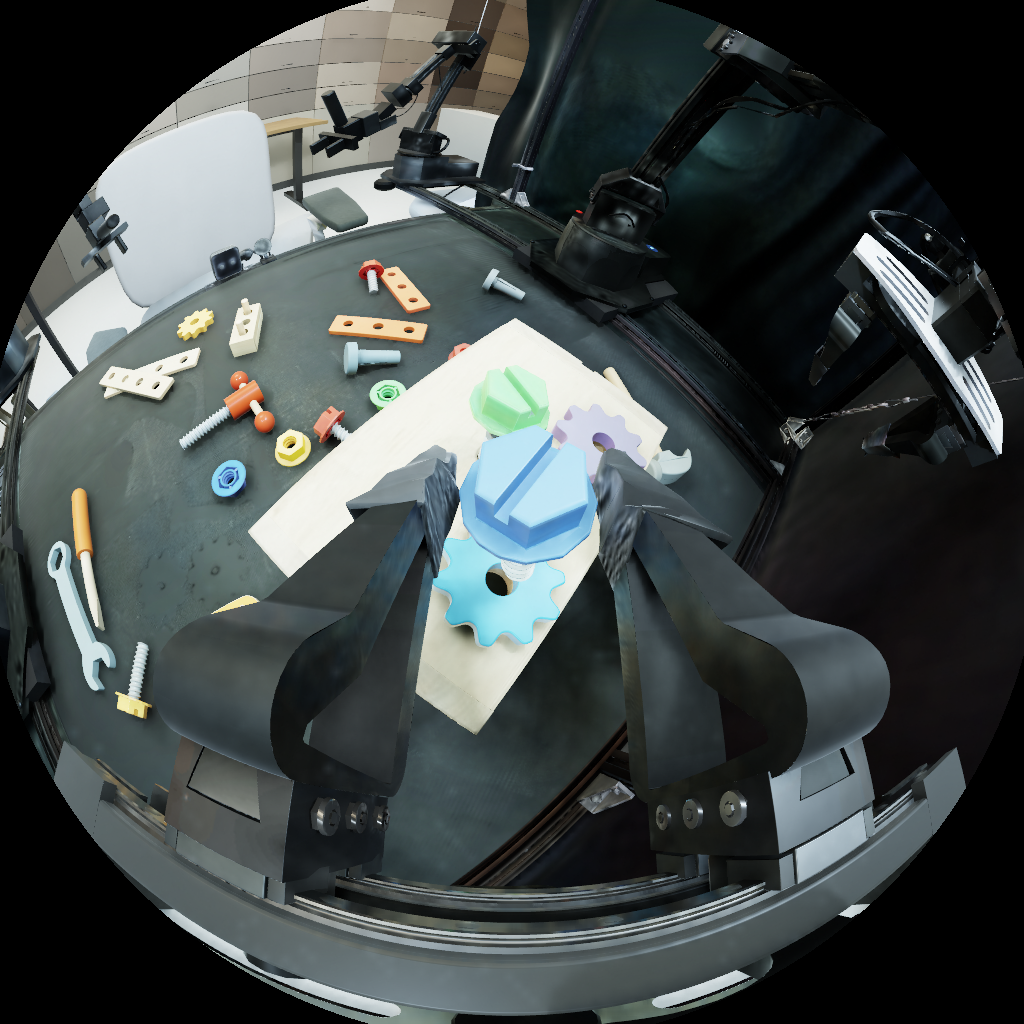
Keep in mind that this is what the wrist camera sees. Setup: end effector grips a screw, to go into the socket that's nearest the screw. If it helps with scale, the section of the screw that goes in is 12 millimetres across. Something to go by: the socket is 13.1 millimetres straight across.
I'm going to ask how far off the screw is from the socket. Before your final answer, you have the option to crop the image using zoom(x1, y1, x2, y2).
zoom(470, 490, 610, 630)
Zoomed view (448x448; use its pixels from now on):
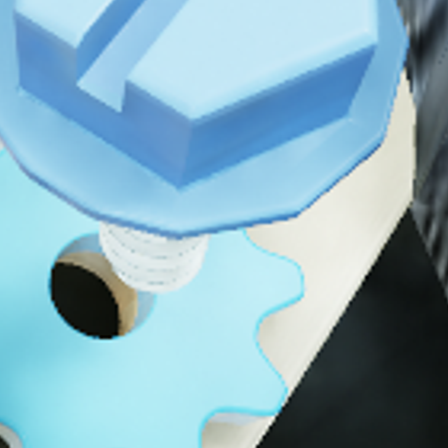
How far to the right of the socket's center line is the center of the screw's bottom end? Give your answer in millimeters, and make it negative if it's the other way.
2.7
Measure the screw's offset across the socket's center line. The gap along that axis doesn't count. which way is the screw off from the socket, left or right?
right
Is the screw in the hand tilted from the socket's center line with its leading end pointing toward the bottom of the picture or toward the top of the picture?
down
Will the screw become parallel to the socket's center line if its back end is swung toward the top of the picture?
no
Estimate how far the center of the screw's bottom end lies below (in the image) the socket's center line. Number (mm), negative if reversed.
-1.0
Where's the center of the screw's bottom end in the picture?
(156, 249)
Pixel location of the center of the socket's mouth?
(103, 285)
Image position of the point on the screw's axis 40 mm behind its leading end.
(186, 76)
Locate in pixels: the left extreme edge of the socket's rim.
(49, 282)
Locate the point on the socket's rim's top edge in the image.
(103, 233)
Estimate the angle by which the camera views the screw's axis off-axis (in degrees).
20.8°
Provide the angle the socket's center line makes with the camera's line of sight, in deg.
18.9°
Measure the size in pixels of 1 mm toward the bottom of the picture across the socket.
7.9
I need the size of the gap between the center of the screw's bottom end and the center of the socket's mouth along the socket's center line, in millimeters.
14.3 mm
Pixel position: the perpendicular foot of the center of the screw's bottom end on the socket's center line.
(132, 256)
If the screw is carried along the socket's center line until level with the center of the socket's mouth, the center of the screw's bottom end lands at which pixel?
(124, 279)
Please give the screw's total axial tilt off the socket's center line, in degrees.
13.0°
